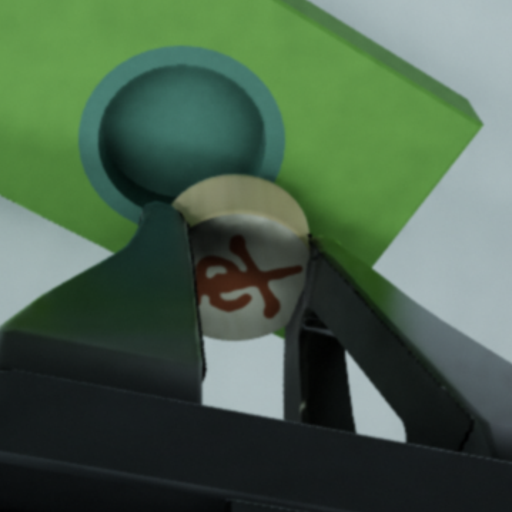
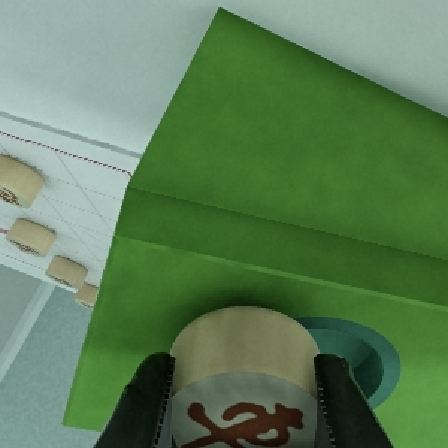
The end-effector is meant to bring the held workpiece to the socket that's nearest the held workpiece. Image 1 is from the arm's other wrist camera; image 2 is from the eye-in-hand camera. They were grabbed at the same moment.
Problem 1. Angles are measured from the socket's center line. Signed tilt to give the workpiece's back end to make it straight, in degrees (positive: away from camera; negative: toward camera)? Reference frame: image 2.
+5°

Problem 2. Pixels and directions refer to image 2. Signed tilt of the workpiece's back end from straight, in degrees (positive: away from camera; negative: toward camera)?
-5°

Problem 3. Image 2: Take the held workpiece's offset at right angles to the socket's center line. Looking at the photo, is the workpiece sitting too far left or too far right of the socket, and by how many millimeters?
Too far left, 10.9 mm

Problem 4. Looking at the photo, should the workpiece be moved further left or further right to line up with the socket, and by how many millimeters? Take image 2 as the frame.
Further right, 10.9 mm

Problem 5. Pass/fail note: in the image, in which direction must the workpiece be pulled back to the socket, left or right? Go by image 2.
Right

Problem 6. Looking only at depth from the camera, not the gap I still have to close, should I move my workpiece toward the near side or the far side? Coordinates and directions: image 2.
Toward the far side.

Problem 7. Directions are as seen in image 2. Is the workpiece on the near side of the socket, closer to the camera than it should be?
Yes
